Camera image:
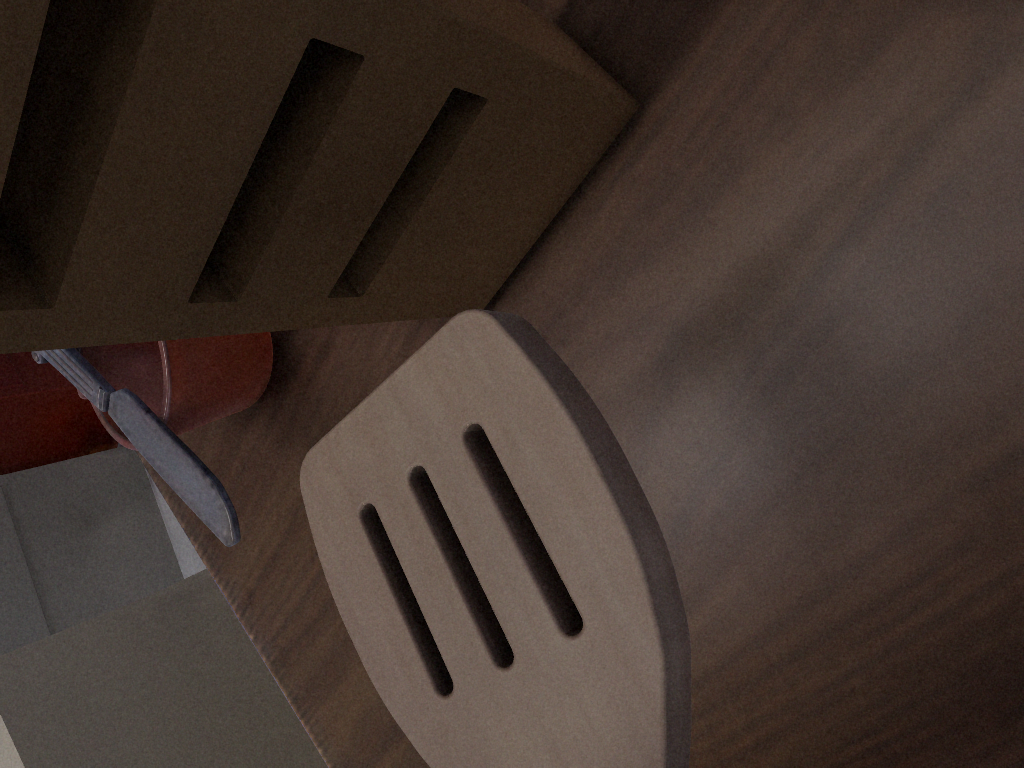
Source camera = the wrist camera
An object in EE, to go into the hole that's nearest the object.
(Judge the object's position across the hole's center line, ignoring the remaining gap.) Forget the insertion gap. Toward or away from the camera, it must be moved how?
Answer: Away from the camera
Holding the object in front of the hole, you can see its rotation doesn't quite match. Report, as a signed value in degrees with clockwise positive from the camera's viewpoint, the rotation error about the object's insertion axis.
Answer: +4 degrees
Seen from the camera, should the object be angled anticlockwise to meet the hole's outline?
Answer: Yes
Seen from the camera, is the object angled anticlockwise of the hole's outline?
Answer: No
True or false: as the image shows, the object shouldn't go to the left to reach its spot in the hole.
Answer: True
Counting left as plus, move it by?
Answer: -2.8 mm
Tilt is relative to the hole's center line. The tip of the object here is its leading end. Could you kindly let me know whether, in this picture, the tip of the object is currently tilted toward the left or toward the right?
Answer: The tip is tilted toward the right.
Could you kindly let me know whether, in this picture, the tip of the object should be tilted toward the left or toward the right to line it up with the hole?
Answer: The tip should be tilted toward the left.
